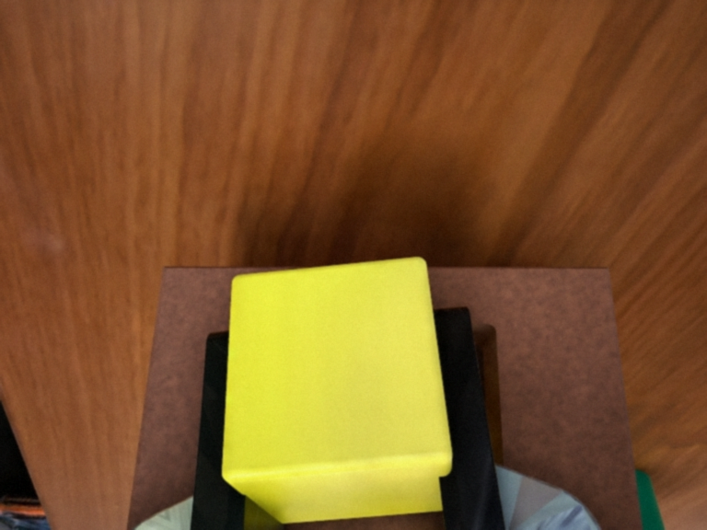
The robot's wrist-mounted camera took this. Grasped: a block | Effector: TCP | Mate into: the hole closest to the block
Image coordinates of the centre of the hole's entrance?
(412, 410)
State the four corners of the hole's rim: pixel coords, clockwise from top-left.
(328, 322), (495, 323), (506, 509), (321, 505)
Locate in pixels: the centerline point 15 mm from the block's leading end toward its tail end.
(346, 395)
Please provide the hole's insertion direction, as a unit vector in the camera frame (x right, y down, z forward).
[0.06, 0.34, 0.94]
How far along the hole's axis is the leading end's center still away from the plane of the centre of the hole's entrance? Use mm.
Can't tell exactly when looking along the axis: probably 3 to 15 mm. A look from the side would help.
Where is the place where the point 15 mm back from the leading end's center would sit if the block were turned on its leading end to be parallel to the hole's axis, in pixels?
(351, 416)
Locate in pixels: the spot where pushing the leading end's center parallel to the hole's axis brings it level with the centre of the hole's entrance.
(358, 429)
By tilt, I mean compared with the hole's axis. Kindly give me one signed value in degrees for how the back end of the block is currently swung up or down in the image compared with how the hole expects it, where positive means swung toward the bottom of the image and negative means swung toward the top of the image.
-13°
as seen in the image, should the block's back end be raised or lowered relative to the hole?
it should be lowered.
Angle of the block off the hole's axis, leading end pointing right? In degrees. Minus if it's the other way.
3
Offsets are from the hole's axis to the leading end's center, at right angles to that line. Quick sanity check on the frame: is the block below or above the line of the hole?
Below
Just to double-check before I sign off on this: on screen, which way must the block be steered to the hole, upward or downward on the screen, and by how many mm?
Upward, 3.2 mm
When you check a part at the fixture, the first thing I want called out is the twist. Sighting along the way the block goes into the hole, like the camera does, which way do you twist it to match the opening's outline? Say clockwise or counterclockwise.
clockwise
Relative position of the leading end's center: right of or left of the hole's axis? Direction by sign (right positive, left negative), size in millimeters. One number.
-9.8
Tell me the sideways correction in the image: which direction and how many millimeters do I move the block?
Right, 9.8 mm
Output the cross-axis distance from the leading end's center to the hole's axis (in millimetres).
10.3
